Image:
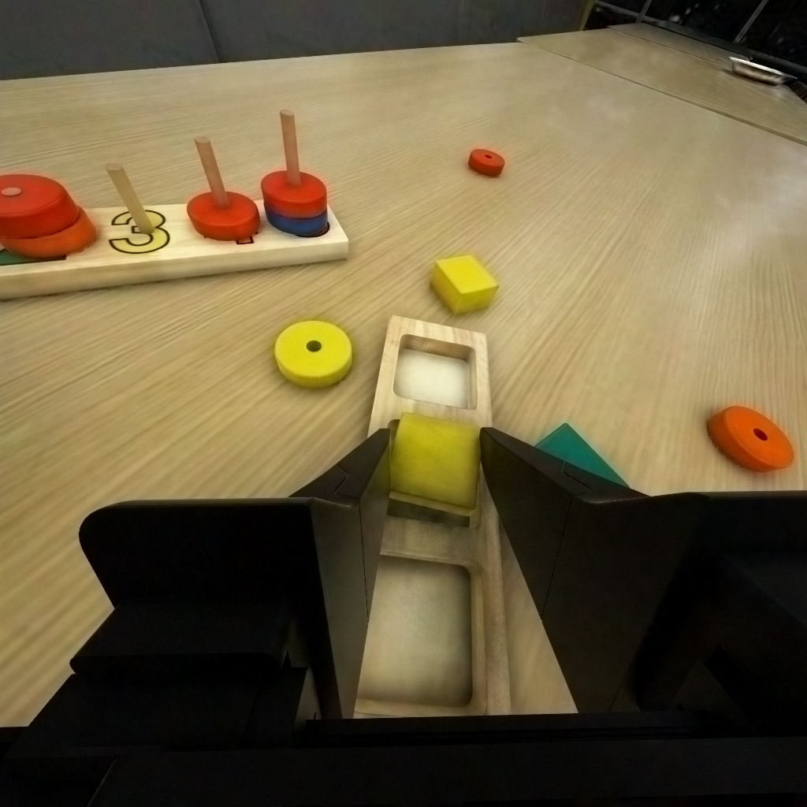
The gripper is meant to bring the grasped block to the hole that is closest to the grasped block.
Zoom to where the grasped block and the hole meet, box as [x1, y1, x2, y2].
[290, 330, 520, 560]
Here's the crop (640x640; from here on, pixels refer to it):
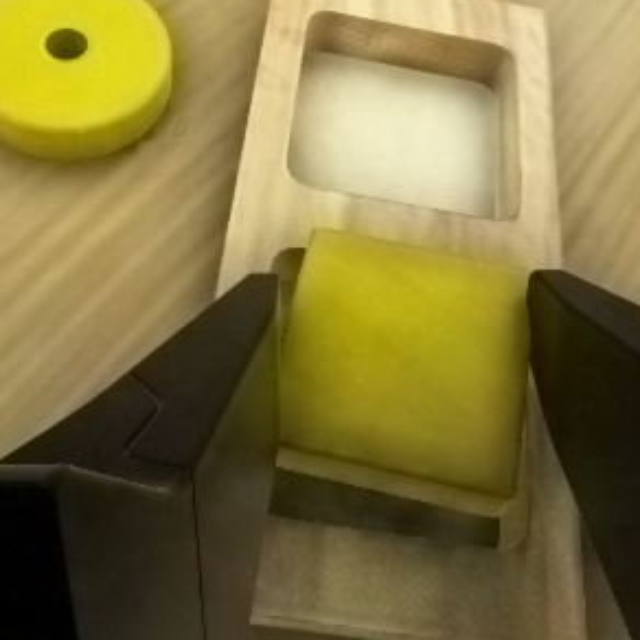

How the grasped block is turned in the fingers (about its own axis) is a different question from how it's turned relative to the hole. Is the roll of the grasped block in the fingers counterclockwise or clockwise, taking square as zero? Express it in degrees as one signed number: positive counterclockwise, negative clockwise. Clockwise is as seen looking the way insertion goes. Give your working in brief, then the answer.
Across its lower end, its midline runs from (286, 354) to (512, 404)
Square in the fingers, that would run from (283, 380) to (511, 377)
So it's rolled about 14° clockwise
Final answer: -14

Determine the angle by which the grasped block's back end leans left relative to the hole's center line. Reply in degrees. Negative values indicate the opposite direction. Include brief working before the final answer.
Lower end at (397, 379)
10 mm back along its center line: (404, 350)
If it were straight, that would be at (416, 352)
The difference has a component of 11.5 px left
At about 7.56 px/mm, that's 11.5 / 7.56 = 1.5 mm
Its back end leans asin(1.5 / 10) = 9° that way, so its lower end points right
Final answer: 9

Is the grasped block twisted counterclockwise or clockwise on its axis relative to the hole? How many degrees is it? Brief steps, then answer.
Across its lower end, its midline runs from (286, 354) to (512, 404)
Matched to the hole, that would run from (284, 367) to (512, 391)
So it's rolled about 7° clockwise
Final answer: 7° clockwise

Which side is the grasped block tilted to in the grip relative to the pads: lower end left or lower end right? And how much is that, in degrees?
0°
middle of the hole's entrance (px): (392, 386)
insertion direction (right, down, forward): [-0.16, 0.52, 0.84]
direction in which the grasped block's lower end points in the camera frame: [-0.01, 0.55, 0.83]
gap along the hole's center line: 3.1 mm
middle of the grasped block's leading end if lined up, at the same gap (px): (398, 379)
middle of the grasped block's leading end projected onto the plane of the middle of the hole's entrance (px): (392, 386)
